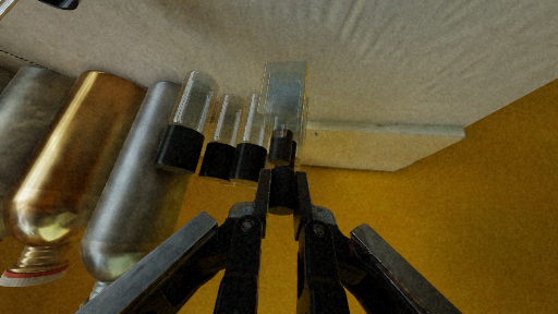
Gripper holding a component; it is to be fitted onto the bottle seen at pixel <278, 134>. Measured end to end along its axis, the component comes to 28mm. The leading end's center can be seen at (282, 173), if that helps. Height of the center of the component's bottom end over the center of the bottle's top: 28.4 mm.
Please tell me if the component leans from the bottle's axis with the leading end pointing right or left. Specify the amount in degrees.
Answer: left, 3 deg
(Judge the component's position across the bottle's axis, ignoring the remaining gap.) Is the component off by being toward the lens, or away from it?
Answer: Away from the lens, 5.6 mm.
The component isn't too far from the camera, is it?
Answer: Yes, it is.
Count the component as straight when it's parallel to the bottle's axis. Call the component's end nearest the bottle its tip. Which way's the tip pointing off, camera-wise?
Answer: Away from the camera.
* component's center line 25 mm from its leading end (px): (280, 207)
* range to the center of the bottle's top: 12.8 cm
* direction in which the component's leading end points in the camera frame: [0.05, -0.82, 0.57]
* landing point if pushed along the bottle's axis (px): (286, 138)
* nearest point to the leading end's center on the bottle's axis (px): (273, 170)
